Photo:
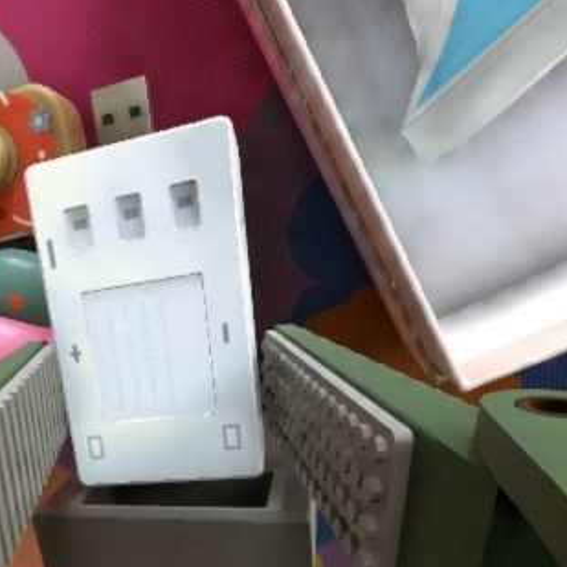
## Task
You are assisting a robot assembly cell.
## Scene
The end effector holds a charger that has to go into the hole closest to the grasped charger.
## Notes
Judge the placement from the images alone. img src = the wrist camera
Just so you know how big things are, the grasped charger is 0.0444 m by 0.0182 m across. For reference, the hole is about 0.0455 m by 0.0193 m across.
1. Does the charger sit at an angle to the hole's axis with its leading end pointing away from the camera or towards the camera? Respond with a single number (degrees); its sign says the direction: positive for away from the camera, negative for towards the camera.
-5
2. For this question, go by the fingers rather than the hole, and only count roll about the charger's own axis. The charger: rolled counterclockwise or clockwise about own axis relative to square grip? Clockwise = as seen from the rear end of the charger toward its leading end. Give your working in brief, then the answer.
Across its leading end, its midline runs from x=92, y=475 to x=264, y=465
Square in the fingers, that would run from x=88, y=481 to x=262, y=459
So it's rolled about 13° clockwise
Answer: Clockwise
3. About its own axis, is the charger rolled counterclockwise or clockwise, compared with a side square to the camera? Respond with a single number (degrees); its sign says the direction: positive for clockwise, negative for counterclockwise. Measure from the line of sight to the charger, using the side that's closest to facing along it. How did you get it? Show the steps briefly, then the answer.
Across its leading end, its midline runs from x=92, y=475 to x=264, y=465
Square to the camera, that would run from x=87, y=482 to x=262, y=459
So it's rolled about 13° clockwise
Answer: 13
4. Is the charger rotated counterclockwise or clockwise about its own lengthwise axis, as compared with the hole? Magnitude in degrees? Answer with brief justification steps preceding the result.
Across its leading end, its midline runs from x=92, y=475 to x=264, y=465
Matched to the hole, that would run from x=95, y=473 to x=263, y=468
So it's rolled about 5° counterclockwise
Answer: Counterclockwise, 5°
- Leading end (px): x=173, y=471
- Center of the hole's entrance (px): x=176, y=487
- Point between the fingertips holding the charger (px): x=160, y=381
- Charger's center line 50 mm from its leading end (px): x=145, y=263
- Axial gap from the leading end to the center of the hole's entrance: 3.9 mm
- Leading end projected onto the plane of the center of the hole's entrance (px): x=176, y=485
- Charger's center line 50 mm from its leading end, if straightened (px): x=143, y=262
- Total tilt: 5°
